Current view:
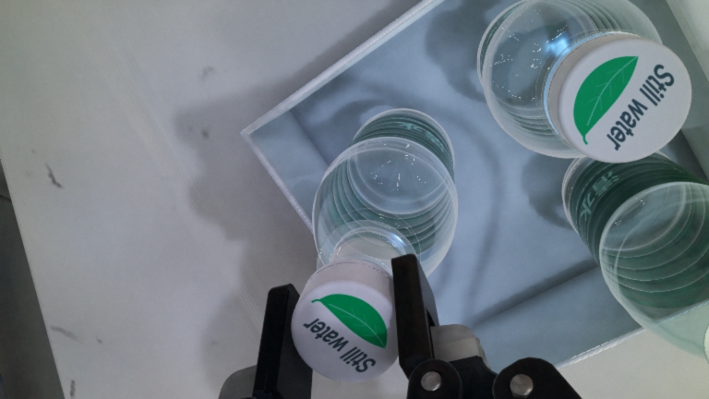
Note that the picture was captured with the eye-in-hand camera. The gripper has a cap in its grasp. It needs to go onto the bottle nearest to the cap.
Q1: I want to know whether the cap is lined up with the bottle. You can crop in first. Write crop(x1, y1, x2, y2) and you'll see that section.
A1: crop(280, 210, 450, 380)
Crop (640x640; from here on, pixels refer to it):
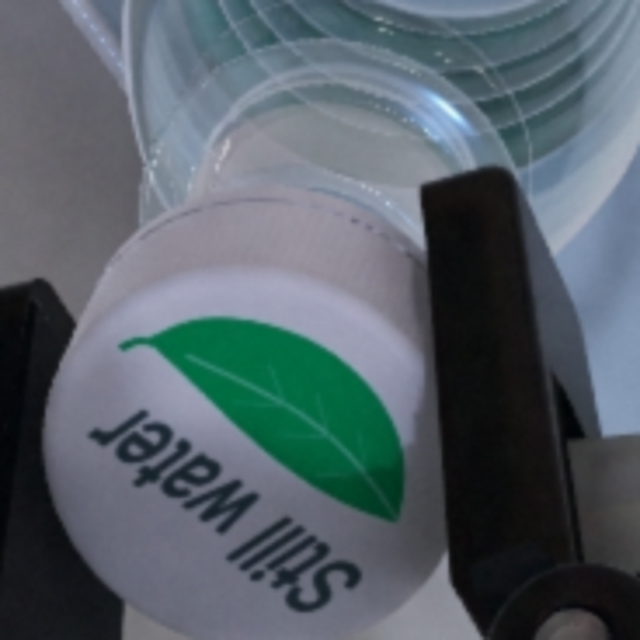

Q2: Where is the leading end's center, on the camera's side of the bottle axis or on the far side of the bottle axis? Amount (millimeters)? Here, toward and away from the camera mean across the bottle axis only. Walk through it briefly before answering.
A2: Leading end at (279, 374), bottle at (303, 309)
Gap along the axis ≈ 4.4 mm
Pushed straight on, it lands at (287, 348)
Its miss has a component of 41.9 px away from the camera
Scale that way ≈ 10.71 px/mm
Offset = 41.9 / 10.71 = 3.9 mm
Final answer: Far side, 3.9 mm

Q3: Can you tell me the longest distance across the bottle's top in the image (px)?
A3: 311 px

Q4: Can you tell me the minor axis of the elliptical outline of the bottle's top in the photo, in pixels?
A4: 273 px

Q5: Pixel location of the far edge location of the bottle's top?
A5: (263, 438)

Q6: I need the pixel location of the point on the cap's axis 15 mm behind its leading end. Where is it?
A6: (249, 467)
